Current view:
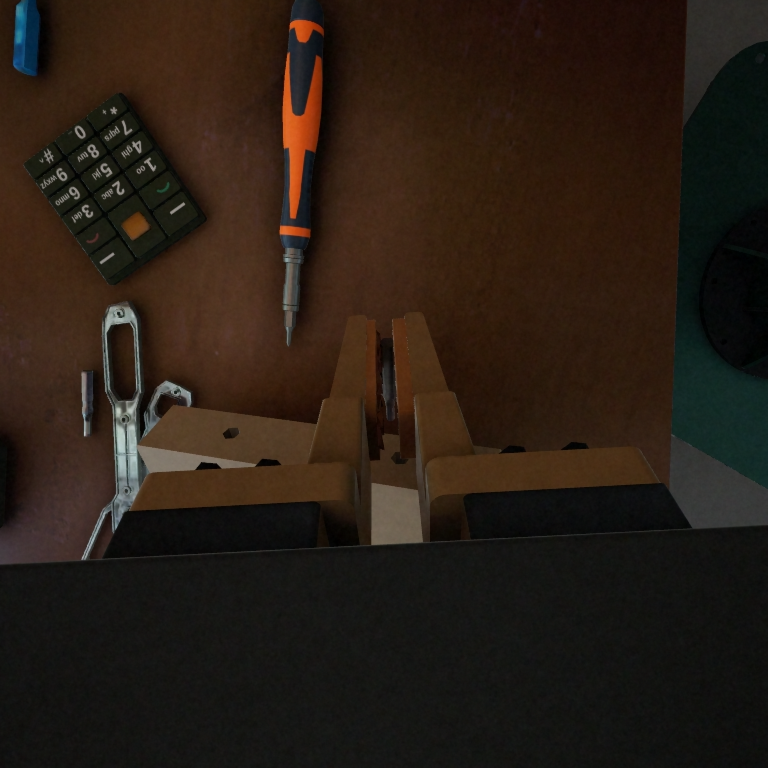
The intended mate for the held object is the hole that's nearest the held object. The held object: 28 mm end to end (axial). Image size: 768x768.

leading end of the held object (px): [390, 419]
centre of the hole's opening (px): [400, 457]
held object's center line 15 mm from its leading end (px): [389, 381]
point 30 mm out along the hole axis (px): [395, 377]
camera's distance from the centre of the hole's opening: 14.7 cm
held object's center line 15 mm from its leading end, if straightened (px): [387, 376]
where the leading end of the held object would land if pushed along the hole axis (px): [393, 456]

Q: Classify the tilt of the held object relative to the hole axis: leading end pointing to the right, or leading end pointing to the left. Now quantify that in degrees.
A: 1 degree left

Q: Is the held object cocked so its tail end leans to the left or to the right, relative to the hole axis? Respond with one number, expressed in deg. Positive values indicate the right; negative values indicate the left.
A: 1

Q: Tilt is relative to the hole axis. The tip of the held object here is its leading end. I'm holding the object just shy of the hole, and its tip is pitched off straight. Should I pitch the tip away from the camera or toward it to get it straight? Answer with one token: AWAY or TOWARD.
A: TOWARD

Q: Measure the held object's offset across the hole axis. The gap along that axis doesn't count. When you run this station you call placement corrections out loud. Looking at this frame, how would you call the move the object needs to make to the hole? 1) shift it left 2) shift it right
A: 2

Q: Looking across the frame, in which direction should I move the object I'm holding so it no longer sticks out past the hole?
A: To the right.
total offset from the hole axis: 2 mm
